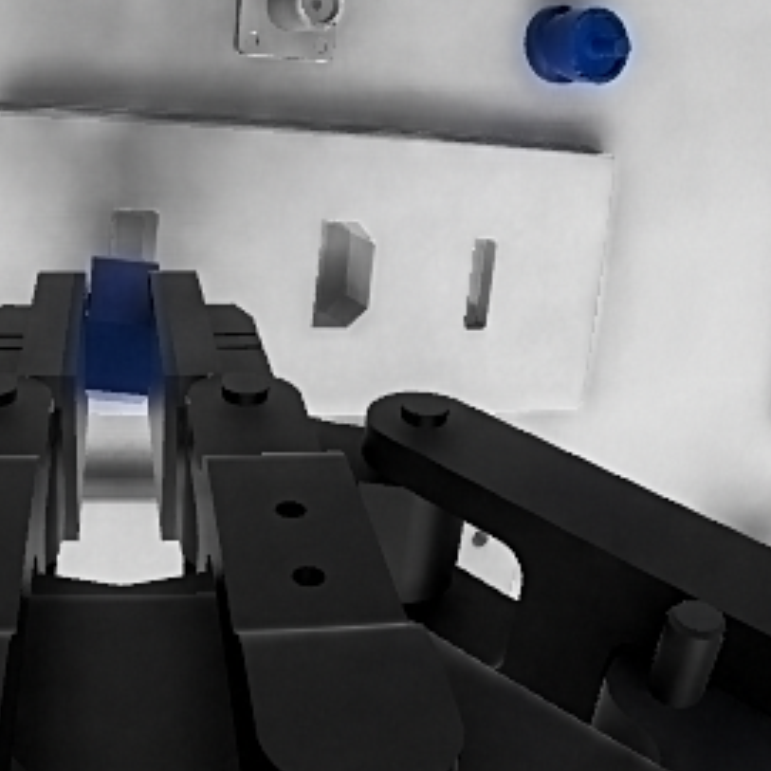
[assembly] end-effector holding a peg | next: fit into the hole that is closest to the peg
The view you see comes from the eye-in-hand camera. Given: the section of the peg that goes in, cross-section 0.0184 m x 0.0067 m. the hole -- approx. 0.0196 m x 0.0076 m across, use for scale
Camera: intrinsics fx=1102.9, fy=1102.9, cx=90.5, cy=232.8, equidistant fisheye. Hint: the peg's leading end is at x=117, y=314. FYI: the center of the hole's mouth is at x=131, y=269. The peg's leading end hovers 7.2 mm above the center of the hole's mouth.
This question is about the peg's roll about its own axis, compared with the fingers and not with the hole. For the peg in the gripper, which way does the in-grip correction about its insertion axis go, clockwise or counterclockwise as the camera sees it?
counterclockwise

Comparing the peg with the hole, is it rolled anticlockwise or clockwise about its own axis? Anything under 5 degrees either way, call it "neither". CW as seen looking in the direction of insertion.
neither

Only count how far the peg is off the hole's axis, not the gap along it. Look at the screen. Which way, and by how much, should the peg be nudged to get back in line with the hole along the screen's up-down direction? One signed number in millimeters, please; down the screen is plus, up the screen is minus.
-6 mm

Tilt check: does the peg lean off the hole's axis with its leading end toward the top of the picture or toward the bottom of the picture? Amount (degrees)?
down, 1 degree

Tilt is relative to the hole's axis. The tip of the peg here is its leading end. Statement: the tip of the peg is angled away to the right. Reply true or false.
true

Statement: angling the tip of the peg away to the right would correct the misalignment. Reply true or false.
false

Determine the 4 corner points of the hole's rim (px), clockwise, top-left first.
x=113, y=208, x=159, y=210, x=149, y=327, x=104, y=326

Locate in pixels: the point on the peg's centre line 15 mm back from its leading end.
x=117, y=338

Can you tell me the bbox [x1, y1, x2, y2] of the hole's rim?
[104, 208, 159, 327]

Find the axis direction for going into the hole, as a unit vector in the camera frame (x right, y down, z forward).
[-0.15, -0.17, 0.97]

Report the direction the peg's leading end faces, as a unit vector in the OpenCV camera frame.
[0.02, -0.16, 0.99]

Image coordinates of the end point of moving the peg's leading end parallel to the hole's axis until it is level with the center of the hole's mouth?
x=109, y=304

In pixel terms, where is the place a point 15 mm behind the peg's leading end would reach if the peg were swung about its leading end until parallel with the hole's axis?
x=136, y=339
